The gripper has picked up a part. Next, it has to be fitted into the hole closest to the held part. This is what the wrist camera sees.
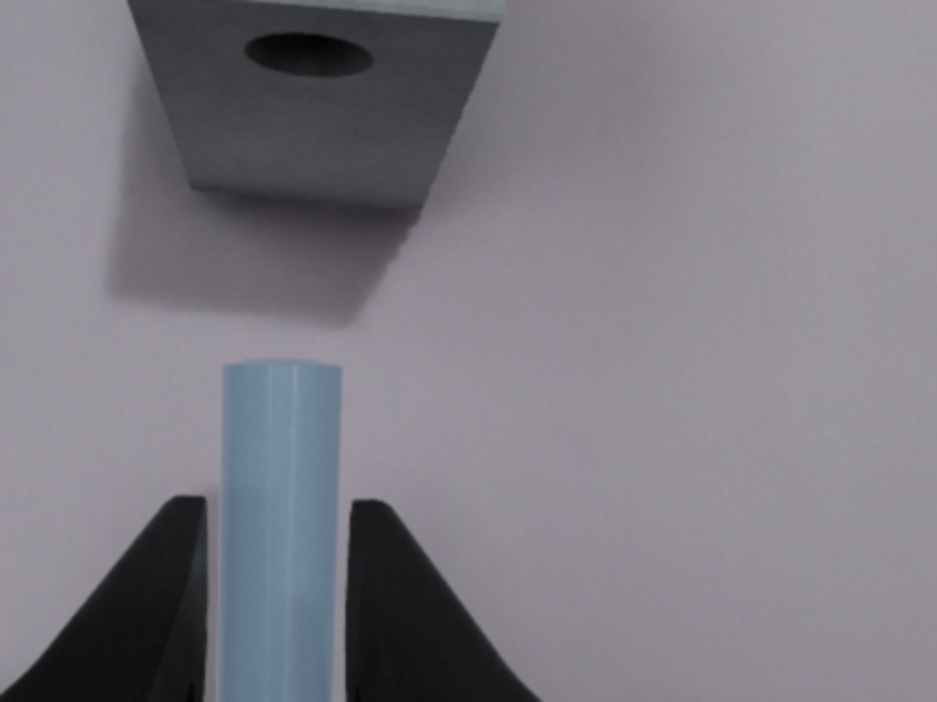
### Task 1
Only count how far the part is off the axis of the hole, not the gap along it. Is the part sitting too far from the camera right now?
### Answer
Yes
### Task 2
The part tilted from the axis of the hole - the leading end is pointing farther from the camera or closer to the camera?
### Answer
Closer
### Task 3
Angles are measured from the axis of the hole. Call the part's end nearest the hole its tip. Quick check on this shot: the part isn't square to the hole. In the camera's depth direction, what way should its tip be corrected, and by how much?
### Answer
Away from the camera, 6°
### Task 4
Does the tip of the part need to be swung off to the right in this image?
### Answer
Yes.
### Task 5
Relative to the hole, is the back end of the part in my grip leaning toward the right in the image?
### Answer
Yes
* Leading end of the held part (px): (282, 359)
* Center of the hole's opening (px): (309, 56)
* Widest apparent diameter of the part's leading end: 122 px
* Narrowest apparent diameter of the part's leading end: 1 px
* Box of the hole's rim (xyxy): [243, 33, 374, 77]
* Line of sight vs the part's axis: 90°
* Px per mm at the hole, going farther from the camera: 4.0
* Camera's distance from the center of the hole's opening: 10.9 cm
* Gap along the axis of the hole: 23.9 mm
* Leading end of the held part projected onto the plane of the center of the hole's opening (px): (308, 81)
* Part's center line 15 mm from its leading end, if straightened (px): (265, 548)
